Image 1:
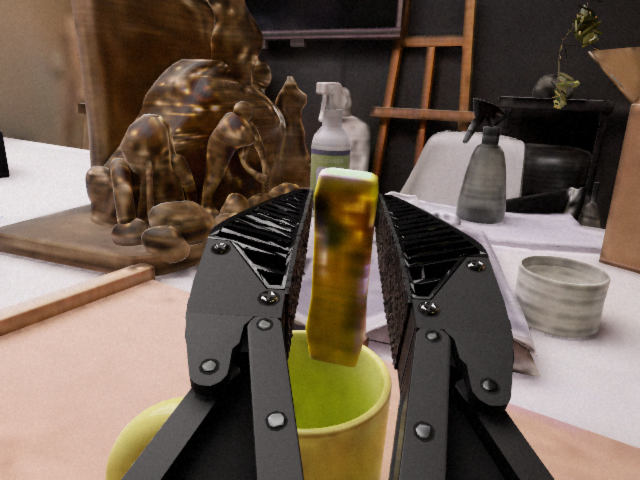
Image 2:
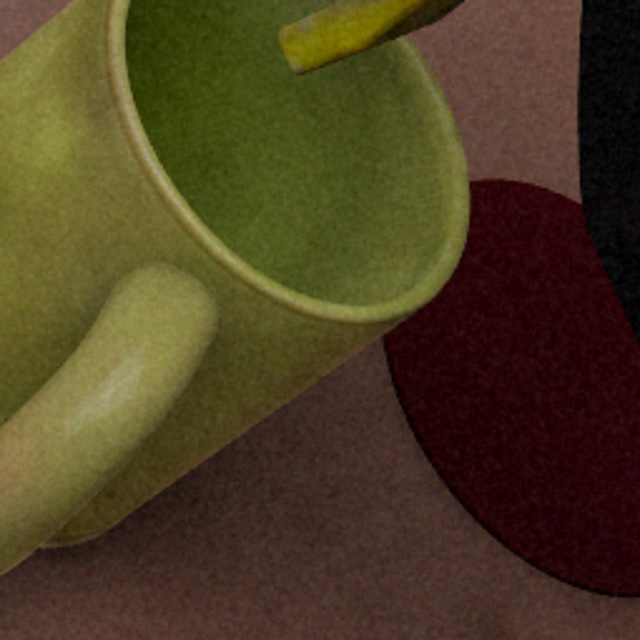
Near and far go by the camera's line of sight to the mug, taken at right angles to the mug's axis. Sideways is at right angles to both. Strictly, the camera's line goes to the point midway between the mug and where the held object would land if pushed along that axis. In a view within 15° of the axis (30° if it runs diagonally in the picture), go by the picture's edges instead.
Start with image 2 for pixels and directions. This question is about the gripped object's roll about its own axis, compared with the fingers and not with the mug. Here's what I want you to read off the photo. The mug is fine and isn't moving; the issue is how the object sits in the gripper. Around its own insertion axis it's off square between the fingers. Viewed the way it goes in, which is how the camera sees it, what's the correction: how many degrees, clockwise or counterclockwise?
11 degrees counterclockwise
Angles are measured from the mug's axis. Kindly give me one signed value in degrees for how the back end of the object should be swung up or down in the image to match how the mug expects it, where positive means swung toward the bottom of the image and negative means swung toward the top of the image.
-12°
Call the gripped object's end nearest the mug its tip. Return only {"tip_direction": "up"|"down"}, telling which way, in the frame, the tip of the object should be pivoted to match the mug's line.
{"tip_direction": "down"}
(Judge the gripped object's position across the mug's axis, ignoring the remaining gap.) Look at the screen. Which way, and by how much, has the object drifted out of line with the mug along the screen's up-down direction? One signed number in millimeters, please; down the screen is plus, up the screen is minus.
-7.9 mm
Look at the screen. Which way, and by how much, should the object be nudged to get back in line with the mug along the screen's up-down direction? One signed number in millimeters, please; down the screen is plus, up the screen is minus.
+7.9 mm
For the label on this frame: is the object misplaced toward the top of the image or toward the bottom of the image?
Top
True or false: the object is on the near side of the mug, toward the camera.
False
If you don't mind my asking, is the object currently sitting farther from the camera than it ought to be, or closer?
farther
